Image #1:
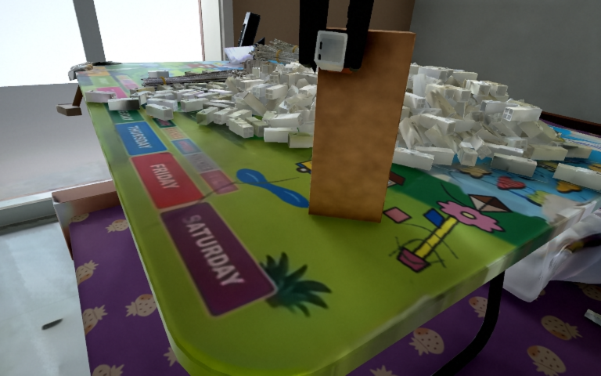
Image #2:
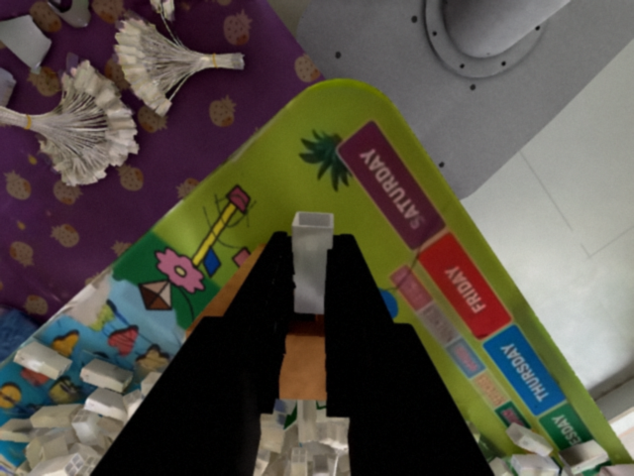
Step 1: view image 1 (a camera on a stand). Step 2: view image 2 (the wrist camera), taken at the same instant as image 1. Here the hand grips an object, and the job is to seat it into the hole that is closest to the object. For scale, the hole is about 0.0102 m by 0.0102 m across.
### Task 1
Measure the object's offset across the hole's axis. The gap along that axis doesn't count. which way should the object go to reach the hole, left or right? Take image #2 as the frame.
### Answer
left
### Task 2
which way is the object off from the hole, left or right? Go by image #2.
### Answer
right
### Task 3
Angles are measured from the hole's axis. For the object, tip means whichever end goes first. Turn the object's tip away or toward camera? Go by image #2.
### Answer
toward
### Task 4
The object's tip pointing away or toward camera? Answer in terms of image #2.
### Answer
away
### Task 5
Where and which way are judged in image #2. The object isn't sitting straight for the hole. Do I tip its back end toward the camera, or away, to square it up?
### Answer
Away
